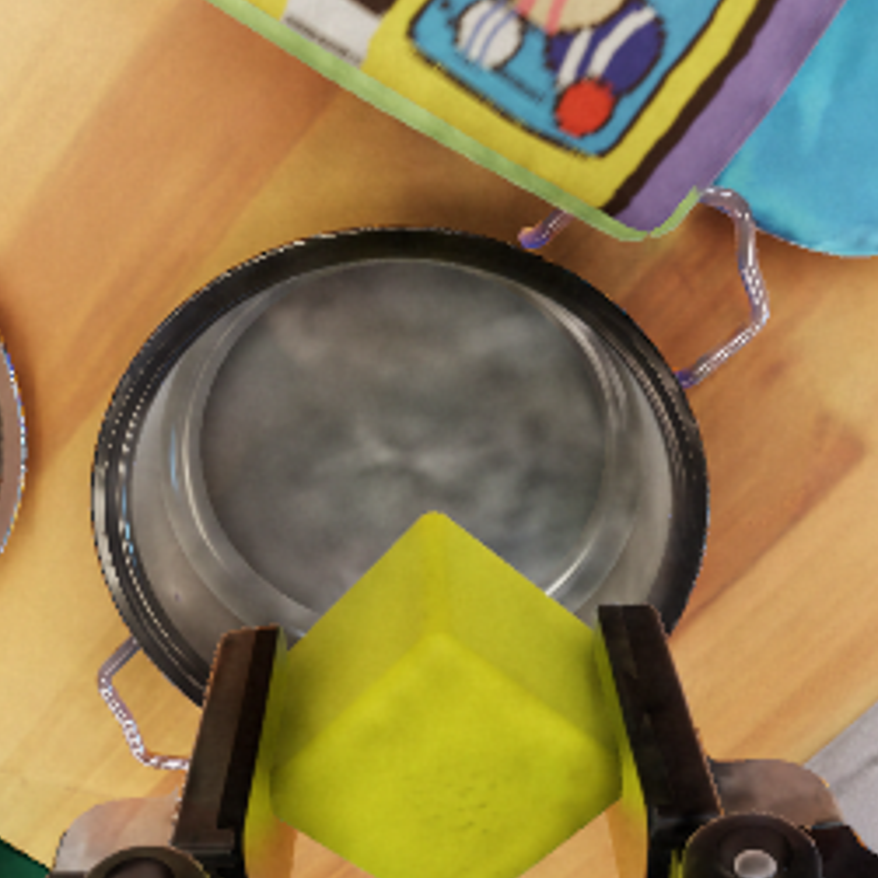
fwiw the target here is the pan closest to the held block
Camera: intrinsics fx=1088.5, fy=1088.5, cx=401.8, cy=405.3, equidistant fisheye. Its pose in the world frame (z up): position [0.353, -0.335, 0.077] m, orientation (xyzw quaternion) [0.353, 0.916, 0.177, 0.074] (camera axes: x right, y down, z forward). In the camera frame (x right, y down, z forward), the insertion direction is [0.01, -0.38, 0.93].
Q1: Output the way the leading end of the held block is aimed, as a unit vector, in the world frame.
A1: [0.01, 0.02, -1.00]
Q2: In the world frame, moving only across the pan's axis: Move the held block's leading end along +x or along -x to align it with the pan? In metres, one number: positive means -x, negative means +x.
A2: -0.0088
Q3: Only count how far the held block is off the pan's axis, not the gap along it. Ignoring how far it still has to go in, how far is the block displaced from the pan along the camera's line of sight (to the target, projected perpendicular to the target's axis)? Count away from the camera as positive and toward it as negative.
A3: -6.5 mm
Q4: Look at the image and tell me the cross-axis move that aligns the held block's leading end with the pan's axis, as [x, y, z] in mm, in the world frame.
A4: [8.8, 0.9, 0.0]
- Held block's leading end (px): (442, 646)
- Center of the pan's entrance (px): (398, 537)
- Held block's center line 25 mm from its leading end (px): (446, 776)
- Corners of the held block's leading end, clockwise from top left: (432, 499), (605, 634), (450, 771), (279, 654)
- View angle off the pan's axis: 29 degrees
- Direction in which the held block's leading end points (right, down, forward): [0.01, -0.36, 0.93]
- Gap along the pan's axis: 0.0397 m
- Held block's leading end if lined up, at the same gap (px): (394, 688)
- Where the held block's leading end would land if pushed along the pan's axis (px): (436, 501)
